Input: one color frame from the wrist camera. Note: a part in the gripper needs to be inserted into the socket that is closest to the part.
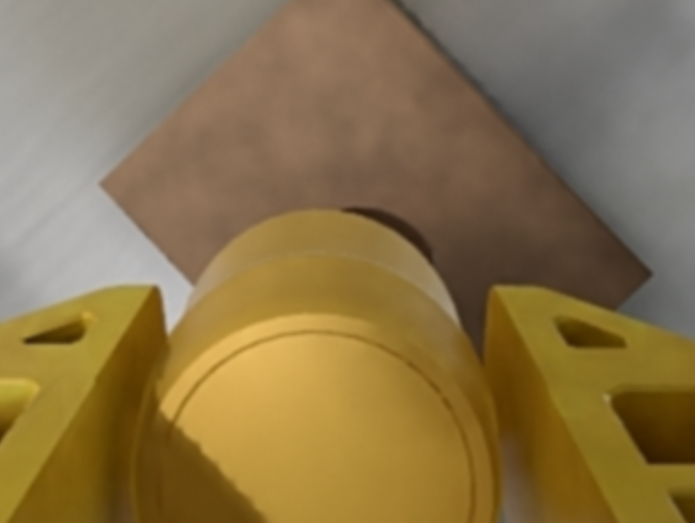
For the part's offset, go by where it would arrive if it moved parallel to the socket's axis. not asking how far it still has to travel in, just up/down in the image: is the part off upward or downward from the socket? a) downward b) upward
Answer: b
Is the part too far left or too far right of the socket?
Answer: left
